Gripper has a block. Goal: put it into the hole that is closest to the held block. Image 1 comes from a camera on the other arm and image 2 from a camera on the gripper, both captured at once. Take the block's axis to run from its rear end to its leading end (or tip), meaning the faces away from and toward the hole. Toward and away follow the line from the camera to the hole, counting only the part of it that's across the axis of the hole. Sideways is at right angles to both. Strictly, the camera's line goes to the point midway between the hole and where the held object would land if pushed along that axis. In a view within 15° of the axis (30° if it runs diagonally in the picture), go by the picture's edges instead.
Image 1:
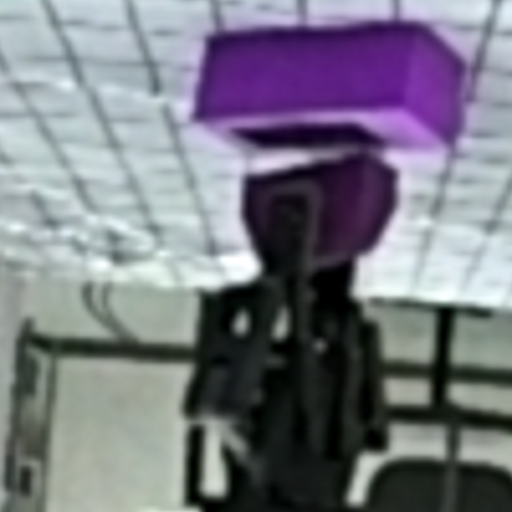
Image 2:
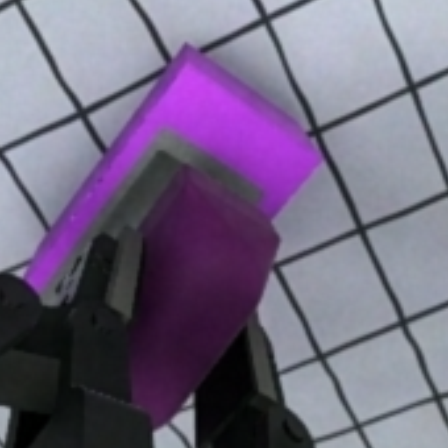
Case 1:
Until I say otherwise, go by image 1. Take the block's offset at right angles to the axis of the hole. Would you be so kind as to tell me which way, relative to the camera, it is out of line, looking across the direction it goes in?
Away from the camera
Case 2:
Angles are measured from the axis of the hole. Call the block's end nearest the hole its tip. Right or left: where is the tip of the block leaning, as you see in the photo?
left
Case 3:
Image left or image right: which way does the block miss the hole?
Image right
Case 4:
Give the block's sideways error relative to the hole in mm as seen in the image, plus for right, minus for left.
+8.1 mm
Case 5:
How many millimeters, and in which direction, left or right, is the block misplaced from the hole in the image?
8.1 mm, right
